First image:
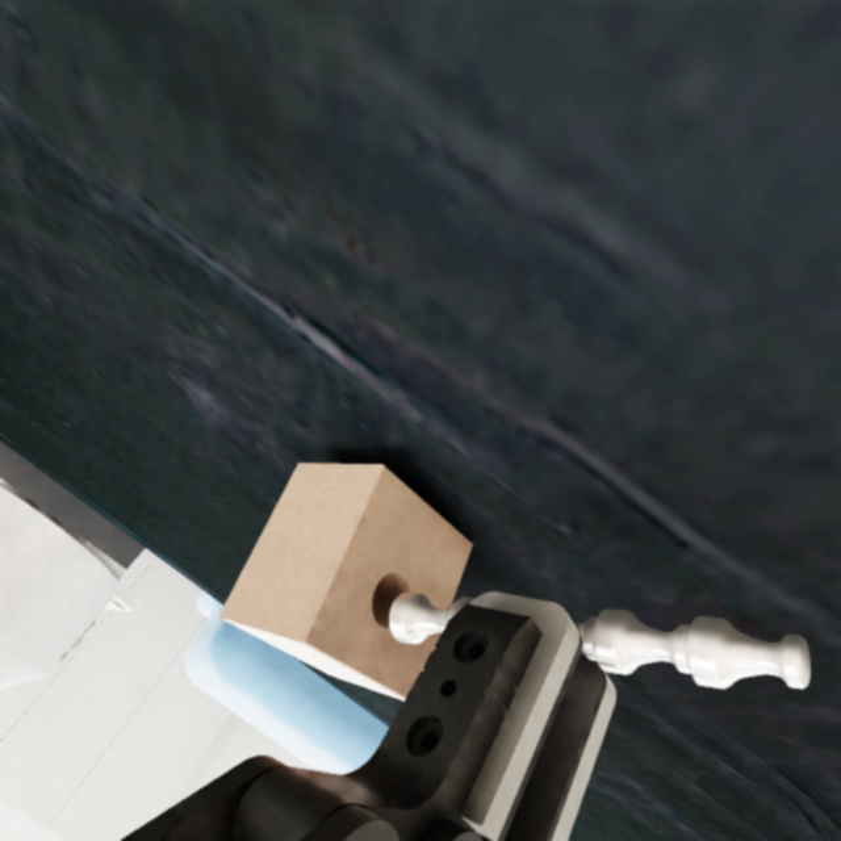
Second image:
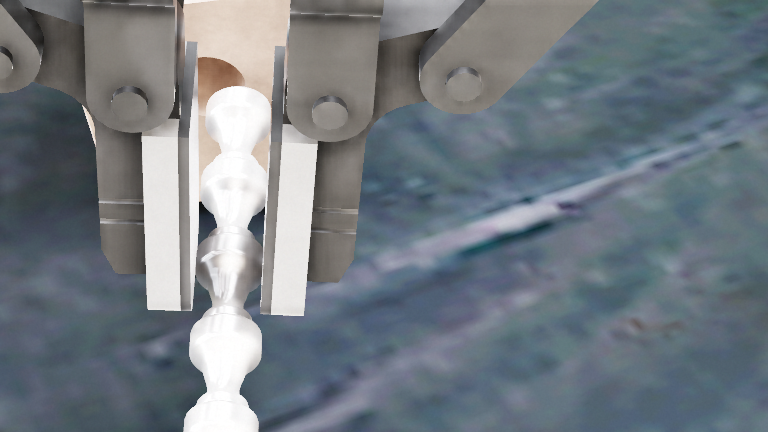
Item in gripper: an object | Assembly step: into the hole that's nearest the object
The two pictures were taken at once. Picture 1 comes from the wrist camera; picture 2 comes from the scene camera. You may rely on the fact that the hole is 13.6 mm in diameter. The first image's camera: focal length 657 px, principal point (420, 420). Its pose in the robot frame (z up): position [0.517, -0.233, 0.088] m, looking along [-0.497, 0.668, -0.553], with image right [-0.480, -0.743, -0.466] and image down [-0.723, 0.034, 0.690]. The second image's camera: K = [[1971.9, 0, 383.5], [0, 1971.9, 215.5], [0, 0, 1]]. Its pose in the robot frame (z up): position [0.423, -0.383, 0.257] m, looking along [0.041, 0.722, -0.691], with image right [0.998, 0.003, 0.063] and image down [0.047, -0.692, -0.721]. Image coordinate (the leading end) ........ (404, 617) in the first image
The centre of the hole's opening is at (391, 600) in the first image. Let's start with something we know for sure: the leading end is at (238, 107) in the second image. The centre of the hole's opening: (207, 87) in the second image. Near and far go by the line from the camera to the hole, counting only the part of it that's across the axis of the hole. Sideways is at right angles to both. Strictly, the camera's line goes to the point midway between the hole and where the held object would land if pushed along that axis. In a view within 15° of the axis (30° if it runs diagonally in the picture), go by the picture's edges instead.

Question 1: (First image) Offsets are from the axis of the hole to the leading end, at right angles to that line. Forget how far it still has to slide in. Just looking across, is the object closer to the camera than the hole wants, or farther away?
closer
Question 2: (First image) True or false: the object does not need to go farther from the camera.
False
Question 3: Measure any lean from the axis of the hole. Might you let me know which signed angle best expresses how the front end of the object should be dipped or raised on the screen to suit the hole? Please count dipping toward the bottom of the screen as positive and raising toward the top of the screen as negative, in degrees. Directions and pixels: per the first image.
-5°
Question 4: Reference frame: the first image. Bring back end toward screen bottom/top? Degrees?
Toward screen bottom, 5°
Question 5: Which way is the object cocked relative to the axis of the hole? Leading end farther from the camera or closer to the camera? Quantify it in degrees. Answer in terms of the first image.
Closer, 1 degree
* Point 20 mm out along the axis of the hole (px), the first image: (453, 613)
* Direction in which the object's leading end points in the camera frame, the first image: [-0.77, 0.10, 0.63]
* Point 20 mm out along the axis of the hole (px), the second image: (199, 163)
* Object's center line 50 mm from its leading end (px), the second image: (226, 341)
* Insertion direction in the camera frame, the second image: [0.00, -0.69, 0.72]
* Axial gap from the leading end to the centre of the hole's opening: 0.0128 m
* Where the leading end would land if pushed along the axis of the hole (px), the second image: (242, 59)
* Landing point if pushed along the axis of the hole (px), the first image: (365, 608)
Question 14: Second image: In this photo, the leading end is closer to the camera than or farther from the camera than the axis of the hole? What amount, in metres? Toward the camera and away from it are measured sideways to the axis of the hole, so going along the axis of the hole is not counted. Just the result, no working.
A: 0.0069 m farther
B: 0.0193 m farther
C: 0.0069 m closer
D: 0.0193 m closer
C
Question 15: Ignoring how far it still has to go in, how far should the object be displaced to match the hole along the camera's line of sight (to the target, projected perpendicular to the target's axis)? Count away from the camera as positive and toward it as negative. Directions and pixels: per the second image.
+6.9 mm
